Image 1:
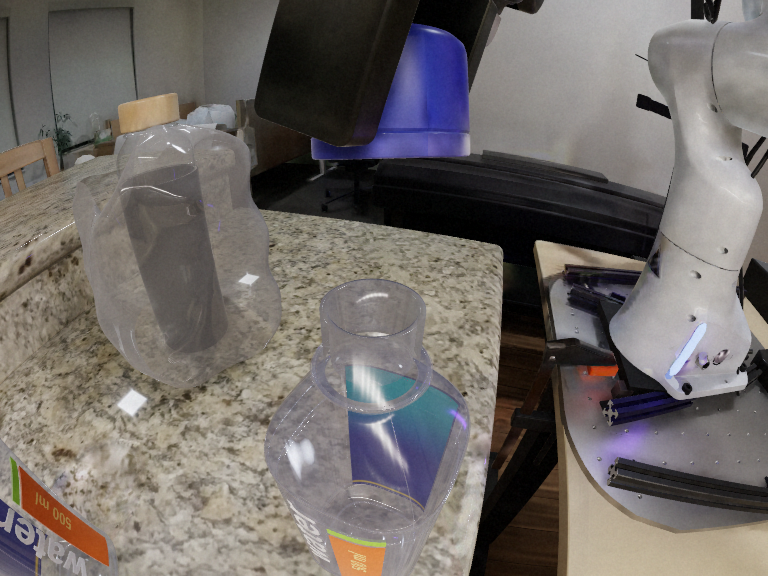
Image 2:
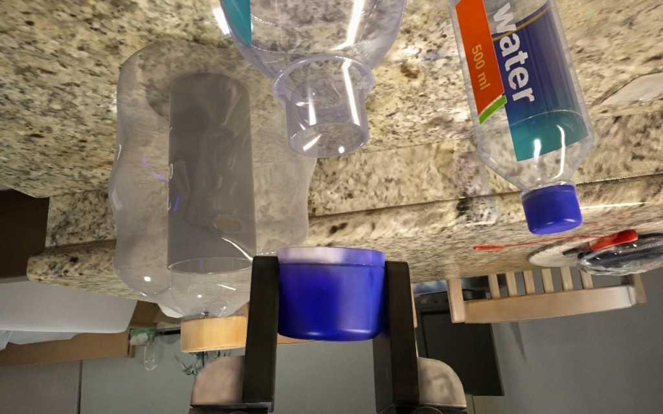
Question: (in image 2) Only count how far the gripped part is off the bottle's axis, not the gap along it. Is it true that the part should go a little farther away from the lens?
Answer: Yes
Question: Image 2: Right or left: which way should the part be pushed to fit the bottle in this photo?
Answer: It should be pushed to the right.
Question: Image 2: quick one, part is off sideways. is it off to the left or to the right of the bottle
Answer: to the left
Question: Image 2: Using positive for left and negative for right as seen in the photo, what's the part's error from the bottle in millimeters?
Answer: +2.8 mm
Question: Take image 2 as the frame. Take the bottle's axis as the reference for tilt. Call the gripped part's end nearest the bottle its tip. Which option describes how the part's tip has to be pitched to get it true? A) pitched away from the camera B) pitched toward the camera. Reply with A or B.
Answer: A
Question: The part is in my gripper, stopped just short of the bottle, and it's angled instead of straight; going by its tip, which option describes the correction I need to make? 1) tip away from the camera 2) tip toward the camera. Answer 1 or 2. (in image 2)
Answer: 1
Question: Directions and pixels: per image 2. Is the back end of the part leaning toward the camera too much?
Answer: No
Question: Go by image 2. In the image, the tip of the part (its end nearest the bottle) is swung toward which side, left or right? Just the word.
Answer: right
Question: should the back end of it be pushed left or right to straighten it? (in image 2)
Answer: right
